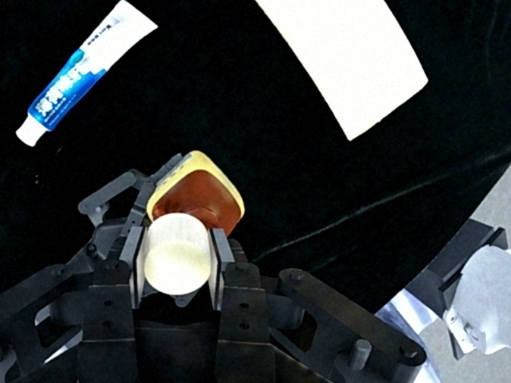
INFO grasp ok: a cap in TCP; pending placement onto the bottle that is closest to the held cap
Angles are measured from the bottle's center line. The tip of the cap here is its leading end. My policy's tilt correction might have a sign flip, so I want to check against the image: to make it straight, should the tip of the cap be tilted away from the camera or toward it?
The tip should be tilted away from the camera.

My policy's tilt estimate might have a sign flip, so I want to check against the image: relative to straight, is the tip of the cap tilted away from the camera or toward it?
The tip is tilted toward the camera.

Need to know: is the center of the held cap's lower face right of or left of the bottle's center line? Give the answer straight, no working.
Left

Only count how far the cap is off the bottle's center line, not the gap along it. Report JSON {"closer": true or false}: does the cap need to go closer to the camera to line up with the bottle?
{"closer": false}

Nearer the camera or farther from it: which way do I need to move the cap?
Farther from it.
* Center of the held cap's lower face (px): (178, 239)
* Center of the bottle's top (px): (201, 238)
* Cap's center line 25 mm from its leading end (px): (177, 269)
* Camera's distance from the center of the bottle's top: 17.6 cm
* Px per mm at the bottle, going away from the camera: 1.8
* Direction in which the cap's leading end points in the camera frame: [-0.01, -0.43, 0.90]
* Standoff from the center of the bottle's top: 11.4 mm
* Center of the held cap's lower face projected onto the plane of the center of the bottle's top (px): (178, 233)
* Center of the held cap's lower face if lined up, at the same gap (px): (202, 245)
